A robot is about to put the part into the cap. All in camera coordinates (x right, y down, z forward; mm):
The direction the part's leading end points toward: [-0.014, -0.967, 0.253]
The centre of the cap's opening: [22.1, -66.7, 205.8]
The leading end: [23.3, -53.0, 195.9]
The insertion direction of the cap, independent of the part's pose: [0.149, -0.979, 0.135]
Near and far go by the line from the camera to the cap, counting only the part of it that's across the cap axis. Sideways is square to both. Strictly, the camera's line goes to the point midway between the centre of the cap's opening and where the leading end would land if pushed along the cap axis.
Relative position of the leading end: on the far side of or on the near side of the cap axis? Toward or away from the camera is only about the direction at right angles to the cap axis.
Near side
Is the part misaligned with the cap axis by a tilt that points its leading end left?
Yes
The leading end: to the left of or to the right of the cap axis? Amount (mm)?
Right, 4 mm
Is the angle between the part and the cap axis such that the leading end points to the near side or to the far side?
Far side
